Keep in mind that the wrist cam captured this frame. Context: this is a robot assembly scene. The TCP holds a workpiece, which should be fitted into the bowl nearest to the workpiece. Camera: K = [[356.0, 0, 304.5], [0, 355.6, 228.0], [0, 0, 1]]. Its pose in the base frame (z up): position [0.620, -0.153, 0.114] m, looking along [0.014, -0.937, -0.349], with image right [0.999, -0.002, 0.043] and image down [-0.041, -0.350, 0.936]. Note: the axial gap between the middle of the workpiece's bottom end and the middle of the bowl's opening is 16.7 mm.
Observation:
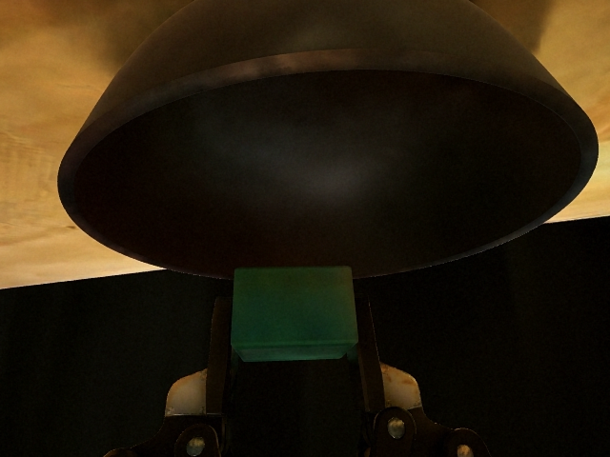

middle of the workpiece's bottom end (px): [292, 282]
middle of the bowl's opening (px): [322, 234]
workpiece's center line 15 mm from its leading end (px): [293, 322]
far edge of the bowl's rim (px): [319, 279]
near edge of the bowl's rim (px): [336, 71]
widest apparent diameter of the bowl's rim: 514 px
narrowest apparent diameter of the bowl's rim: 204 px
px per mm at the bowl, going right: 2.6
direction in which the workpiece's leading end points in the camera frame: [-0.04, -0.89, 0.46]
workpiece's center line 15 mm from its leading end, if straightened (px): [293, 323]
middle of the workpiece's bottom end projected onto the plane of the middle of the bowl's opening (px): [290, 241]
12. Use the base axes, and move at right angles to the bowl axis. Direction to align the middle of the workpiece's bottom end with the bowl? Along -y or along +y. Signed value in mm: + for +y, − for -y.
7.6
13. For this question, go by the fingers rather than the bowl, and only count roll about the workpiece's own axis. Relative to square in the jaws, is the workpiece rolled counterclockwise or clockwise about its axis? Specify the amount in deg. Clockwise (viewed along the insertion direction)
clockwise, 1°
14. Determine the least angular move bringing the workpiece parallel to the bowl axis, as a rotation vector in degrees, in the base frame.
[7, 0, 0]
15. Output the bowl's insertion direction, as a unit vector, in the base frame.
[0.00, 0.00, -1.00]
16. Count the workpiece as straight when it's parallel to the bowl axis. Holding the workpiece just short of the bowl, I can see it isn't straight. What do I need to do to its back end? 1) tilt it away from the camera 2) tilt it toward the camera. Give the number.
1
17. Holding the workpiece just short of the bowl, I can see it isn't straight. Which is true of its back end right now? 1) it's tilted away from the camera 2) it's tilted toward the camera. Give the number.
2
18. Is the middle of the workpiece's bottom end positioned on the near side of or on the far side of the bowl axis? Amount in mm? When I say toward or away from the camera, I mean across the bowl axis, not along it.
far side, 7.4 mm
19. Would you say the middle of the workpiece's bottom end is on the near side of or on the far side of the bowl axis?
far side
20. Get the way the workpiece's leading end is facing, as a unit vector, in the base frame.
[0.00, -0.12, -0.99]
